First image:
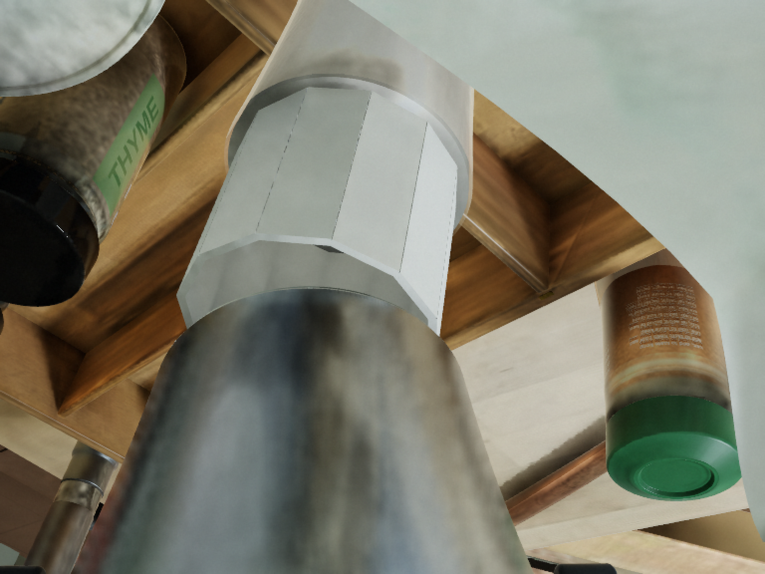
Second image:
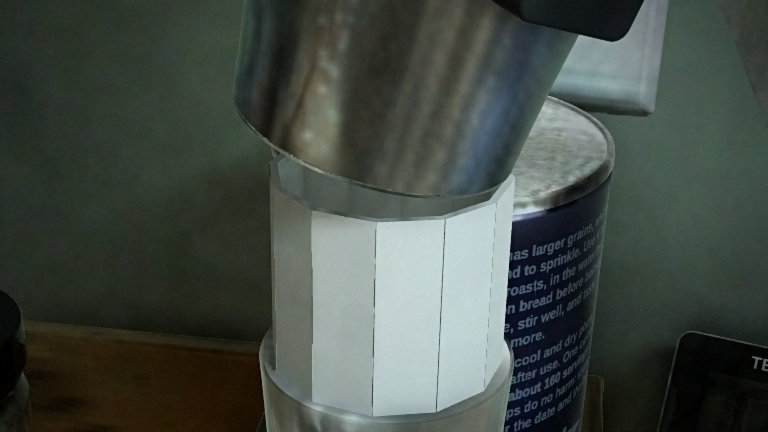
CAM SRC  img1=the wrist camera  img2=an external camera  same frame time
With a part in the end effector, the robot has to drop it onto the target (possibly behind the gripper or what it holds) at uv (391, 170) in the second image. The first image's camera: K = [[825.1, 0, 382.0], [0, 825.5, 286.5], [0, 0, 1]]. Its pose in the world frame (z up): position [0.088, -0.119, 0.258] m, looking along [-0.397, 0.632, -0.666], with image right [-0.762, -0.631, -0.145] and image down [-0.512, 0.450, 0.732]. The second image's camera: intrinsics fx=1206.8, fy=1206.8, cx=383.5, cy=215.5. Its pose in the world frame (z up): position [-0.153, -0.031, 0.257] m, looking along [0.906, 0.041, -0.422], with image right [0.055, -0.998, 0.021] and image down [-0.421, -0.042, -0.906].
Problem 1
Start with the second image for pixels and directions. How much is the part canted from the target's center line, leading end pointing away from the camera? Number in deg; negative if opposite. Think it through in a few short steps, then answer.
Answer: If it were straight, the part would be seen about 69° from end-on
It's seen about 67° from end-on
Its back end leans 69 - 67 = 2° towards the camera, so its leading end points away from the camera
=> 2

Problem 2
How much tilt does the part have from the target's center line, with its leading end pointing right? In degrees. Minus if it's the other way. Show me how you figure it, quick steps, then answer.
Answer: Leading end at (374, 125)
20 mm back along its center line: (406, 14)
If it were straight, that would be at (376, 7)
The difference has a component of 30.5 px right
At about 6.27 px/mm, that's 30.5 / 6.27 = 4.9 mm
Its back end leans asin(4.9 / 20) = 14° that way, so its leading end points left
=> -14

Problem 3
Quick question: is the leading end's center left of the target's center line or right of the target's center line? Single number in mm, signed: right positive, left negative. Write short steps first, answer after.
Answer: Leading end at (374, 125), target at (391, 170)
Gap along the axis ≈ 10.4 mm
Pushed straight on, it lands at (373, 182)
Its miss has a component of 17.9 px left
Scale that way ≈ 5.8 px/mm
Offset = 17.9 / 5.8 = 3.1 mm
=> -3.1

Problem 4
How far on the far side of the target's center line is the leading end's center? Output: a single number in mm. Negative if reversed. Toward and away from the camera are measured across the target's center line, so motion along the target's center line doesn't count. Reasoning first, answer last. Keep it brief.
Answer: The second image: leading end at (374, 125), target at (391, 170)
The first image: leading end at (312, 404), target at (307, 329)
Let g be the gap along the axis, d the offset away from the second image's camera, and s the offset to the right in the second image
s ≈ -3.1 mm
In the second image it looks 7.4 mm out along the axis: 0.92 g + 0.39 d = 7.4
In the first image it looks 3.9 mm across the axis (right is positive): -0.92 d + 0.4 s = 3.9
Solving: g = 10.4 mm, d = -5.6 mm
=> -5.6

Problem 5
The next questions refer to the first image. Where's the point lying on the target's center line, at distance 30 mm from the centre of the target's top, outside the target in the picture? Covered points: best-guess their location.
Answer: (262, 496)

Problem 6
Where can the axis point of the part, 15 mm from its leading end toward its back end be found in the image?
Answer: (310, 481)

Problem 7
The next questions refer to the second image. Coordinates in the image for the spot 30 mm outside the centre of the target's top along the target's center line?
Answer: (395, 1)

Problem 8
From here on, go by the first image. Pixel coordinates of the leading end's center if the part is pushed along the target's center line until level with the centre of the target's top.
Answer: (325, 353)

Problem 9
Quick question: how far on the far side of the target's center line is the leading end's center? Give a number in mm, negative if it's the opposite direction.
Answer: 5.1

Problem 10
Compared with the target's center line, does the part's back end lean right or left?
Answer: right

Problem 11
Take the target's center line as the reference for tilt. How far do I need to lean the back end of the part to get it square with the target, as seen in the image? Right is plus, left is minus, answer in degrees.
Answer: -8°
